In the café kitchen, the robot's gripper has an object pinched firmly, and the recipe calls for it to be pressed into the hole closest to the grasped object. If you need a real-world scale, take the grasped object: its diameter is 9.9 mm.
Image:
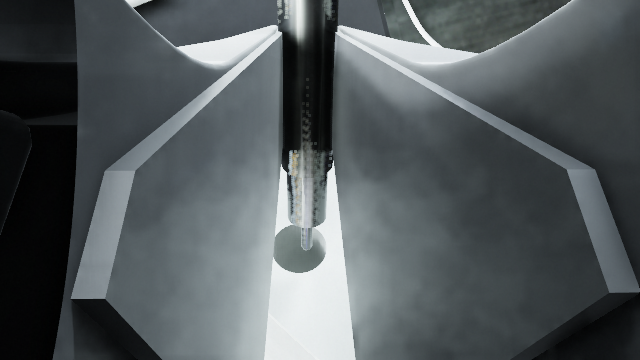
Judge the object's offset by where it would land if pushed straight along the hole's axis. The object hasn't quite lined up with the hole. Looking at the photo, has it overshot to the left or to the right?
It has overshot to the right.
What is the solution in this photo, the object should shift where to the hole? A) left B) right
A
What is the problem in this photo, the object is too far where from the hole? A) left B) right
B
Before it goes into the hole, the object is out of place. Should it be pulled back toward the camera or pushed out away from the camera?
Pushed out
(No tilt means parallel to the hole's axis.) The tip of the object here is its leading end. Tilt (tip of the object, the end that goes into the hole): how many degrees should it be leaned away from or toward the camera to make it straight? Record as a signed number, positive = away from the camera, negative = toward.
20°
